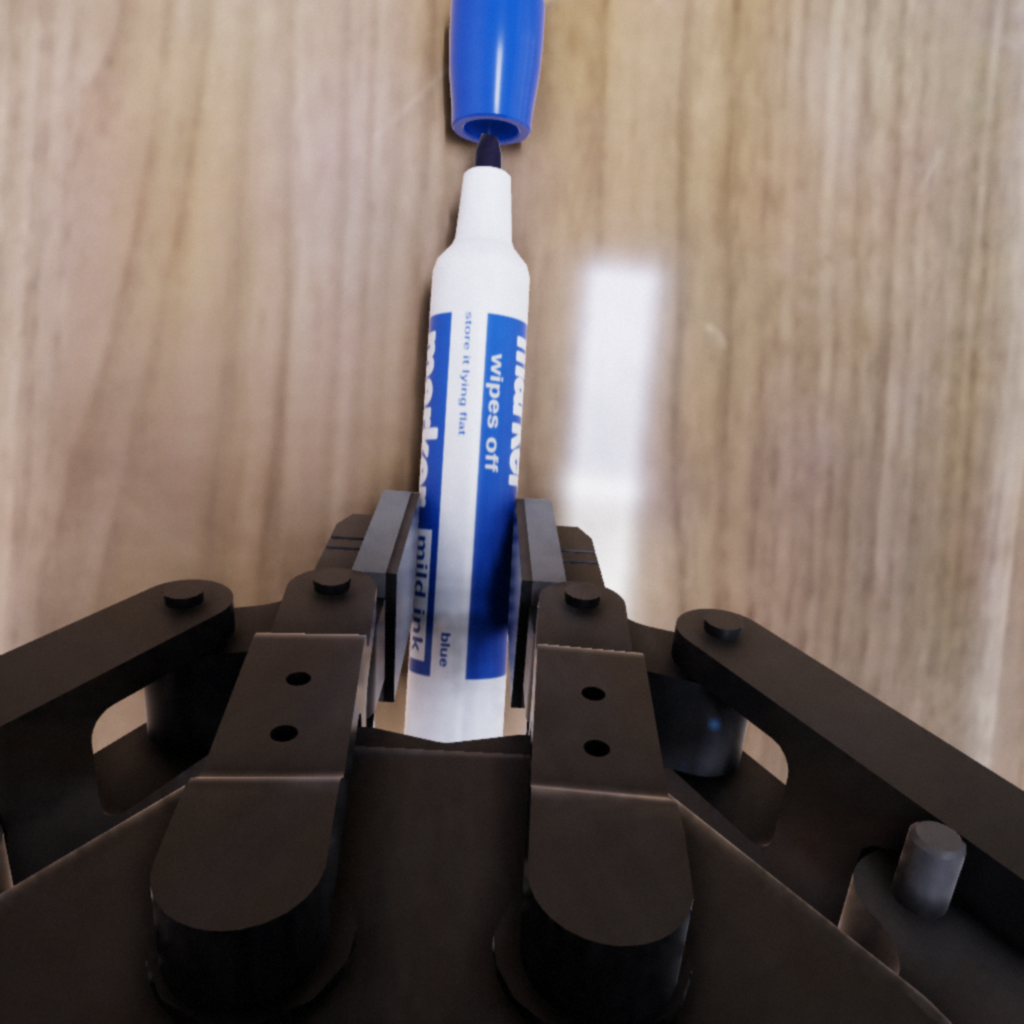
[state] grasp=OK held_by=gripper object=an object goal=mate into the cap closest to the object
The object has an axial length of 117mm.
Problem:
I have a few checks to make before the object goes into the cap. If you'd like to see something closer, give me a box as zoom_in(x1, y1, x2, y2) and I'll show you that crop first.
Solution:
zoom_in(400, 0, 650, 250)
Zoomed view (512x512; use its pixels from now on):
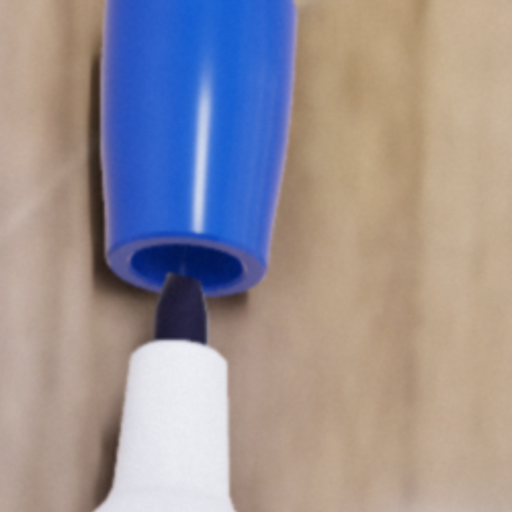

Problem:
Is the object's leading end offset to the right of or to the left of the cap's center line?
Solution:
Left

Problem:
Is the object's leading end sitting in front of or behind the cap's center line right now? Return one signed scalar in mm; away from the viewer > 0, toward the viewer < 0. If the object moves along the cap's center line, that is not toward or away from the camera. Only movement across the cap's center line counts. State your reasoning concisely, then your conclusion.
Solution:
Leading end at [178, 266], cap at [186, 268]
Gap along the axis ≈ 2.1 mm
Pushed straight in, it lands at [180, 243]
Its miss has a component of 24.3 px toward the viewer
Scale that way ≈ 4.22 px/mm
Offset = 24.3 / 4.22 = 5.8 mm
Answer: -5.8

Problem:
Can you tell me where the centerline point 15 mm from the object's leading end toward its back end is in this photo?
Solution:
[168, 430]

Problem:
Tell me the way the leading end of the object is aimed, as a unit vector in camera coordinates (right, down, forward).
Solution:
[0.06, -1.00, 0.01]

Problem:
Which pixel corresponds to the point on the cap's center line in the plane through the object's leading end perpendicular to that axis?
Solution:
[185, 290]
